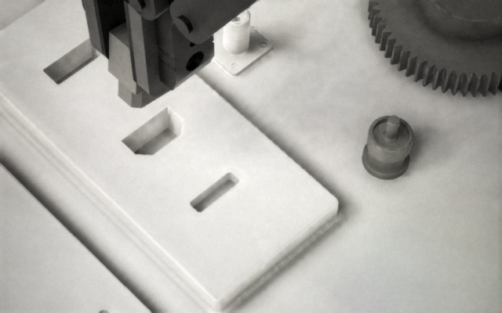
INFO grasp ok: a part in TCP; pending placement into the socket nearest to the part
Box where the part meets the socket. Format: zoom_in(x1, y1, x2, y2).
zoom_in(100, 60, 260, 220)
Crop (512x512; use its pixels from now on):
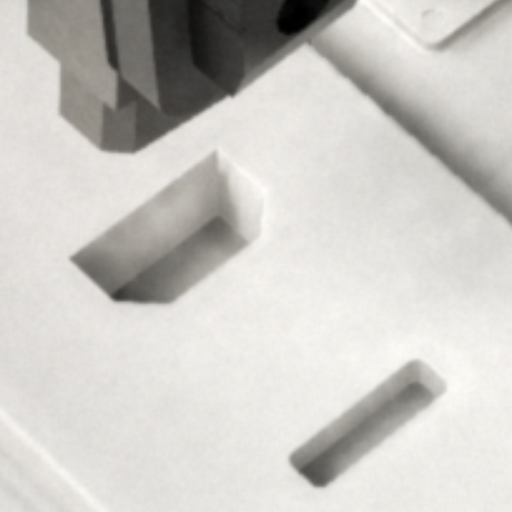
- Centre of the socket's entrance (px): [179, 234]
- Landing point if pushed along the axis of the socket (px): [162, 242]
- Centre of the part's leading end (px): [157, 96]
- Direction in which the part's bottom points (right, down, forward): [-0.09, 0.65, 0.76]
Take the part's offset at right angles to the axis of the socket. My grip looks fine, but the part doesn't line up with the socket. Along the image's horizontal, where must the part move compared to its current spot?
To the right of it.
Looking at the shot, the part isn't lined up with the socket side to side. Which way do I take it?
Right
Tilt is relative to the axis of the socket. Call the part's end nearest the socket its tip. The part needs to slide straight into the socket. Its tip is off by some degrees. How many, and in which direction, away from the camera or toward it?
7 degrees, toward the camera.
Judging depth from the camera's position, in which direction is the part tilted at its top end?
Away from the camera's position
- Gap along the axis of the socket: 23.5 mm
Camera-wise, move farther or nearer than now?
Farther
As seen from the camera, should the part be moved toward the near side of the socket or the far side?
far
